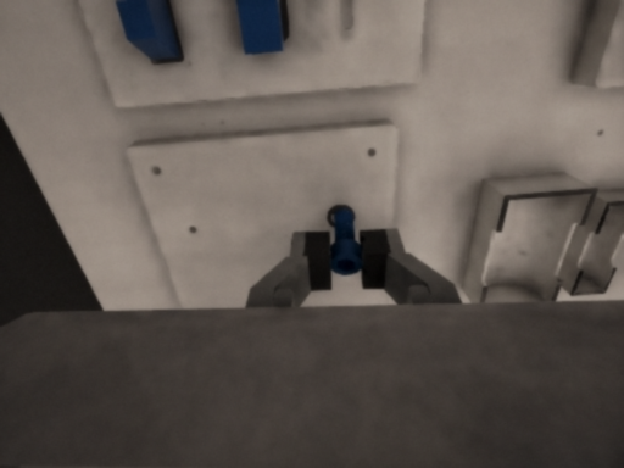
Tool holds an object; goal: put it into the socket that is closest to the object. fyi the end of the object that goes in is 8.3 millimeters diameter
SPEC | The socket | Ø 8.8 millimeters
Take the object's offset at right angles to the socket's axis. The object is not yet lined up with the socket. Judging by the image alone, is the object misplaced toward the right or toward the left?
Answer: Toward the right
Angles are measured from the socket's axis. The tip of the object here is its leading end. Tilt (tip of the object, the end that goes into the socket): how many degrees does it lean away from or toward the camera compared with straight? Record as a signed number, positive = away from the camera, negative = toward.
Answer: -13°
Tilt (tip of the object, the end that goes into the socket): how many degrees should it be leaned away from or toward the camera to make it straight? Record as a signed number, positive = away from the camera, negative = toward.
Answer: 13°
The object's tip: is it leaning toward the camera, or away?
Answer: toward
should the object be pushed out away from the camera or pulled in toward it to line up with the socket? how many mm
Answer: pushed out away from the camera, 3.5 mm
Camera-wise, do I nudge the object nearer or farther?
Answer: farther
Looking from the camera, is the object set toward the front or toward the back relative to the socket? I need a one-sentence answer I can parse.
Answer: It is set toward the front.
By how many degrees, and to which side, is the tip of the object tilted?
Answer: 7° to the right
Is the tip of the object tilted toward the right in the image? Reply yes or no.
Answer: yes
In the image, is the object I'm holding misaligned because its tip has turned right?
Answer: Yes
